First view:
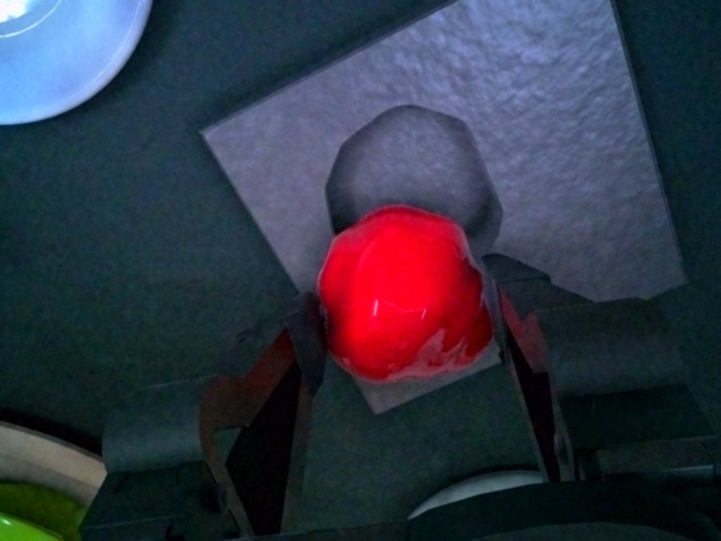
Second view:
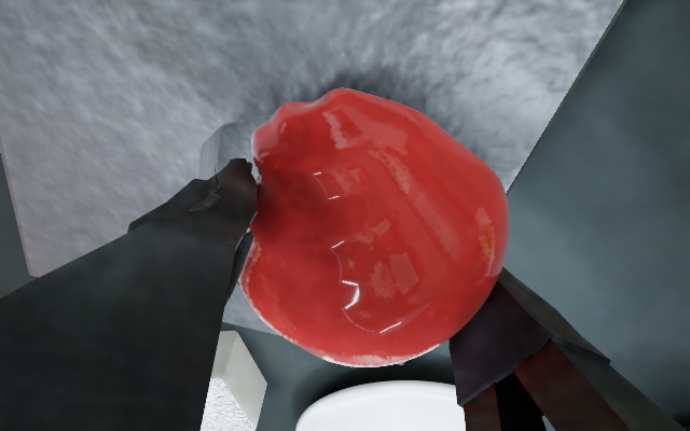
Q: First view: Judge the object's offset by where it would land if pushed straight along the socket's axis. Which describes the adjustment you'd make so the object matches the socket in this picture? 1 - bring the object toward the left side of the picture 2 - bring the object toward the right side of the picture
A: 2
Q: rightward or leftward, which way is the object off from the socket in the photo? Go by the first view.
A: leftward
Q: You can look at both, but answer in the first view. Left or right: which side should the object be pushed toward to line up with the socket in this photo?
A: right
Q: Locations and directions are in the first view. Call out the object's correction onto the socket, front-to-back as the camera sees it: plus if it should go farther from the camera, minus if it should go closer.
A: -21 mm
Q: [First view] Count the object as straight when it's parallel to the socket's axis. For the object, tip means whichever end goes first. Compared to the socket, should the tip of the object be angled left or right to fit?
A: Left.
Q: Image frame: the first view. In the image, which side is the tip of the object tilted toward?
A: Right
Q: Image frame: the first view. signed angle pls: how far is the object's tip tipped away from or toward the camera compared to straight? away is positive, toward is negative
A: +3°
